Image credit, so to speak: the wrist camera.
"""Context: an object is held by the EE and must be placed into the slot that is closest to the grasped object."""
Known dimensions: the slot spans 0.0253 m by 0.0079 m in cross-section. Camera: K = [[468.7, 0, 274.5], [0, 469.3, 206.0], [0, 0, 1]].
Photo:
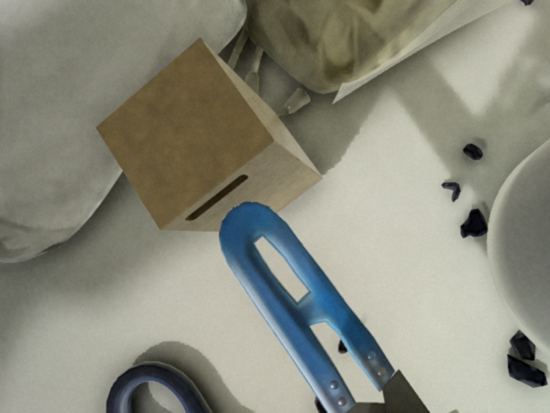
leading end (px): (232, 208)
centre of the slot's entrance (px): (216, 198)
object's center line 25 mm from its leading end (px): (278, 272)
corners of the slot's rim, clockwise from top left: (182, 220), (242, 173), (250, 176), (193, 221)
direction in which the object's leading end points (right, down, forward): [-0.58, -0.80, 0.14]
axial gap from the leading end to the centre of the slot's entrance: 7.4 mm
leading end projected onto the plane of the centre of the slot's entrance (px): (220, 189)
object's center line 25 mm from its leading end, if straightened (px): (277, 273)
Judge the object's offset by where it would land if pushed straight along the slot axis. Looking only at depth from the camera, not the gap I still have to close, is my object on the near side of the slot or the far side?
It's on the near side.
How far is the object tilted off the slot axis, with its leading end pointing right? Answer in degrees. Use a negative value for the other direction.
-1
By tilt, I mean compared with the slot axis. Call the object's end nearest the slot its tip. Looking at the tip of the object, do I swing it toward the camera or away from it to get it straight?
Away
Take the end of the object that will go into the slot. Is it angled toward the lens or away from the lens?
Toward the lens
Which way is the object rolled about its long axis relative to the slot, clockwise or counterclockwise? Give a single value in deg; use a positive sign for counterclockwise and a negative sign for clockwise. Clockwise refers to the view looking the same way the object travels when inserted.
-17
